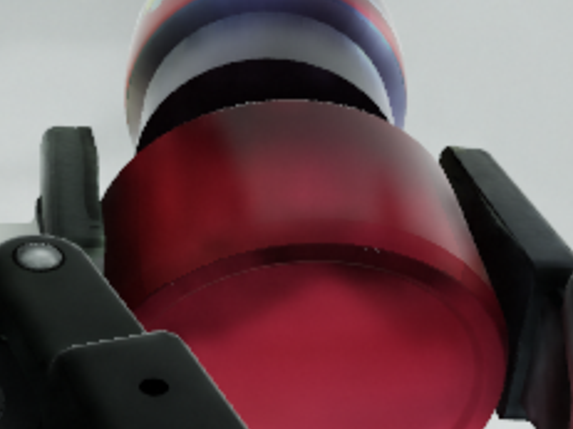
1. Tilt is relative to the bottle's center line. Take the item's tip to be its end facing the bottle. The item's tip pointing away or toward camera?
toward

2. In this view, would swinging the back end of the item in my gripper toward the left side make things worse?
No

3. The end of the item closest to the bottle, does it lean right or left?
It leans left.
